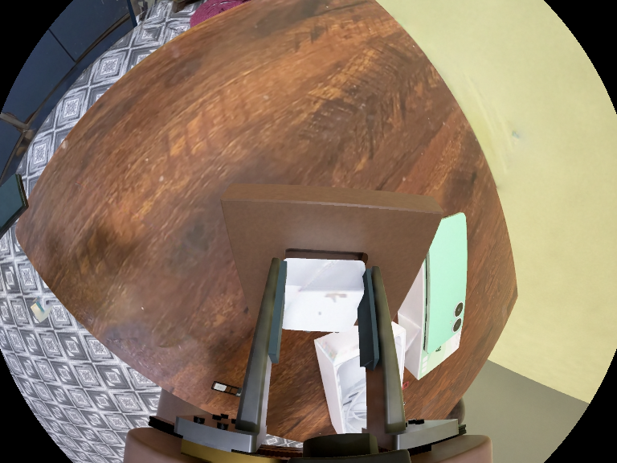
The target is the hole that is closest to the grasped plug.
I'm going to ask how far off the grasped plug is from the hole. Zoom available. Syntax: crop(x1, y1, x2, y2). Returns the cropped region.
crop(260, 200, 420, 360)
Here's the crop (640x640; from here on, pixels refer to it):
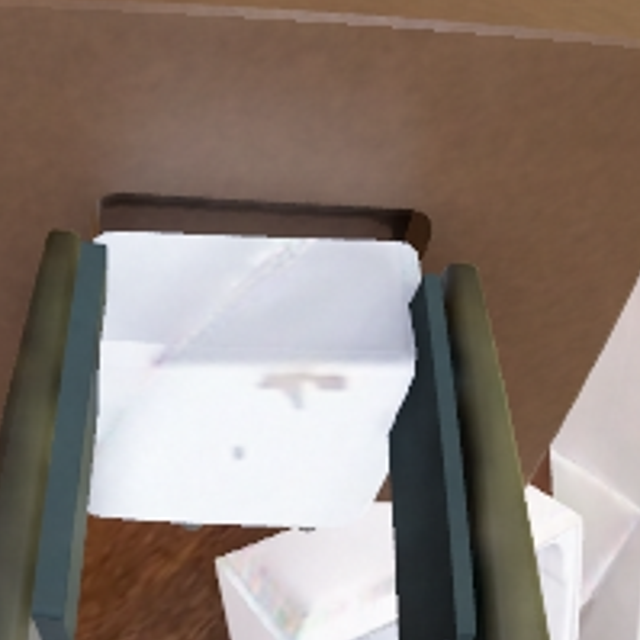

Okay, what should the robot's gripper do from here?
It's lined up and straight, so slide it straight in.

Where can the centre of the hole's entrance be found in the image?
[244, 315]

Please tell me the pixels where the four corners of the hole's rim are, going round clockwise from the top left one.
[72, 189], [435, 210], [378, 409], [91, 393]

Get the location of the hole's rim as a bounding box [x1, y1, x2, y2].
[72, 189, 435, 409]

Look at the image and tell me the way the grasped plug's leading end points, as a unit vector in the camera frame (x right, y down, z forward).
[0.06, -0.61, 0.79]

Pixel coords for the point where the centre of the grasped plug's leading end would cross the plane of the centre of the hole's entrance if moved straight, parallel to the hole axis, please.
[240, 316]

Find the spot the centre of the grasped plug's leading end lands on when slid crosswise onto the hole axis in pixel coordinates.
[243, 329]
